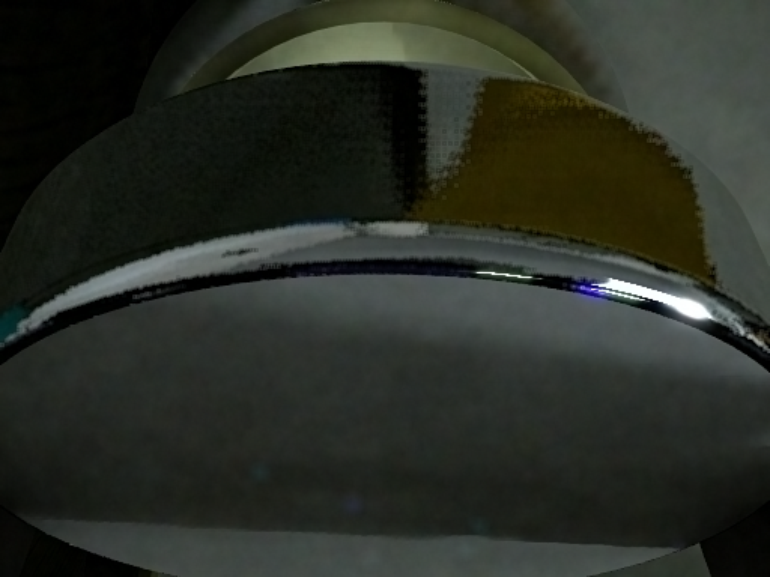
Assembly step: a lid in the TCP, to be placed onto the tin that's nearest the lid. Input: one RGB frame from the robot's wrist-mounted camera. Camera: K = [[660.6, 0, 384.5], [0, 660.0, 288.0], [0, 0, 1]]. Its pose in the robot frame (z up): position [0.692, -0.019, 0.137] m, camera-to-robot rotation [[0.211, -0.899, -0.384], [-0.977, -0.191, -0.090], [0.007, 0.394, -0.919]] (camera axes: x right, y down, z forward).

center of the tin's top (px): x=382, y=271
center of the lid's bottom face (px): x=382, y=360
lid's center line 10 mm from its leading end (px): x=382, y=464
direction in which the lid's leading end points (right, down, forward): [0.00, -0.80, 0.61]
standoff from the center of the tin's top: 20.1 mm
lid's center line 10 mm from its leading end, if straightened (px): x=383, y=423
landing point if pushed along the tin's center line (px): x=382, y=278

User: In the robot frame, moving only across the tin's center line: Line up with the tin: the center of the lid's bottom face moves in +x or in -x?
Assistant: +x

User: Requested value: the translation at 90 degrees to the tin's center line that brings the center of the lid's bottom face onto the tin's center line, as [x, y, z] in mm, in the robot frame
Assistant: [0.9, 0.2, 0.0]

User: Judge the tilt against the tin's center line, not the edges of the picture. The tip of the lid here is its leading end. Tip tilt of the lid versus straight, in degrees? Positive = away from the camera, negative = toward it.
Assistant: -30°

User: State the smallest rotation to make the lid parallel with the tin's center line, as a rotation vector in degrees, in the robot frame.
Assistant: [-6, 29, 0]

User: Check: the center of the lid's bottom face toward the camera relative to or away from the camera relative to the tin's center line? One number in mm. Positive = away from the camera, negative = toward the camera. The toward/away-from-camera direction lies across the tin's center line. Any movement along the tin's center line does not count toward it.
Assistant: 0.9

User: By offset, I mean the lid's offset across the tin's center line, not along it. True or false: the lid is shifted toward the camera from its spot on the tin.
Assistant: False
